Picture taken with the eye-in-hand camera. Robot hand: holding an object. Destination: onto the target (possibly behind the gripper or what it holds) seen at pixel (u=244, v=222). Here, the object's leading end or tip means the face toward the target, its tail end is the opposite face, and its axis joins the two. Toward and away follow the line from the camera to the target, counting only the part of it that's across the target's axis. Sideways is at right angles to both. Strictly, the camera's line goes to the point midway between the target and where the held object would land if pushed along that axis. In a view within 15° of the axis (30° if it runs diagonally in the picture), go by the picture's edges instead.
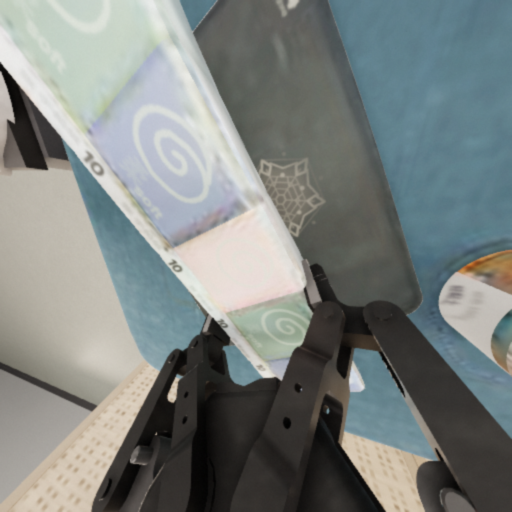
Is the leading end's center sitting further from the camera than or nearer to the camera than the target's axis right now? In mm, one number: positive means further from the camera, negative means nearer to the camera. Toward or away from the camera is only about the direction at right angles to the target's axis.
-4.4
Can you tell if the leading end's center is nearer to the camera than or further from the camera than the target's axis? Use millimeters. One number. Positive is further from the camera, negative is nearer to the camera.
-4.4
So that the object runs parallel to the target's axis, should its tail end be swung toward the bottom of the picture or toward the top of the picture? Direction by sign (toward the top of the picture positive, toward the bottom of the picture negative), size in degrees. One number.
+10
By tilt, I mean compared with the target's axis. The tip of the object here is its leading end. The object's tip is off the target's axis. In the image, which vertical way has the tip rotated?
Up
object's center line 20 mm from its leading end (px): [240, 251]
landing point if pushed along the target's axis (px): [255, 234]
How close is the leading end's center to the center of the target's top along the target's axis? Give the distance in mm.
Unclear from this far: about 24 to 41 mm. A closer look would help.
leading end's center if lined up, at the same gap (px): [233, 226]
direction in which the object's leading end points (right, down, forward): [0.18, -0.45, 0.87]
